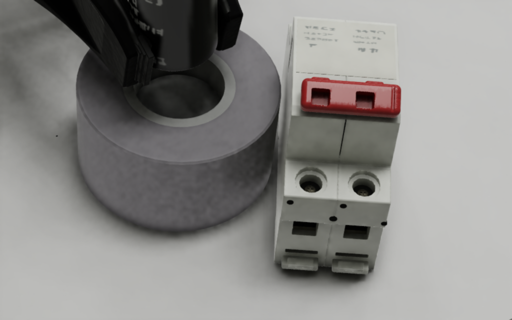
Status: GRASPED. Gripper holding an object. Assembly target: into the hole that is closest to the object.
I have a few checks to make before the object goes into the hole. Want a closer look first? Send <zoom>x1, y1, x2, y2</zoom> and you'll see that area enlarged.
<zoom>90, 0, 270, 180</zoom>
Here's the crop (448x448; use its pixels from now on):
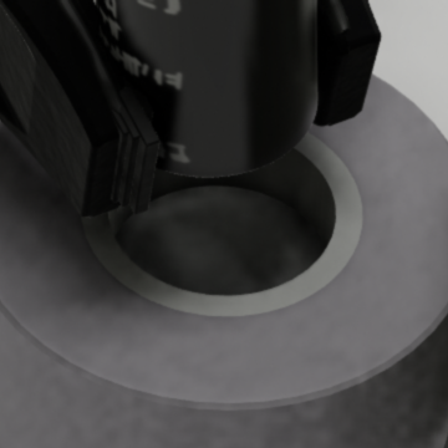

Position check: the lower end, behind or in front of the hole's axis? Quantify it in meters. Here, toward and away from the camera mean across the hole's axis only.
0.0011 m behind

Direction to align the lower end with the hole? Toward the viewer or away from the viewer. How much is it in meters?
0.0011 m toward

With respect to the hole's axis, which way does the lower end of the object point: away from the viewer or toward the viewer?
toward

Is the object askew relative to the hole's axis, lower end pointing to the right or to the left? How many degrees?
4° right

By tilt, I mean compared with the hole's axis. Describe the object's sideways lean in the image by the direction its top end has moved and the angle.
Left, 4°

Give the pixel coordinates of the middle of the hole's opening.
[222, 209]

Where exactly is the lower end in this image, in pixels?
[210, 107]

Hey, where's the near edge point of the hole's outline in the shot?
[218, 295]

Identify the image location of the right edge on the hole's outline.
[336, 215]

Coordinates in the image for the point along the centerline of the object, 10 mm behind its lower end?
[208, 51]

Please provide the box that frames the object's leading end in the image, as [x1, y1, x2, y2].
[103, 34, 317, 183]

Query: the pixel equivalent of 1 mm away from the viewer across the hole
5.5

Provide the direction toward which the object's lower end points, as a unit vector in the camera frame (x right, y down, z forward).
[-0.01, 0.66, 0.75]

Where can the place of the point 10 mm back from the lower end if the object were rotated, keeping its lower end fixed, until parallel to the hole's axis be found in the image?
[213, 53]

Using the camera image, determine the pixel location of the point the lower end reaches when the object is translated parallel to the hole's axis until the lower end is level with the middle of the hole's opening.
[206, 202]
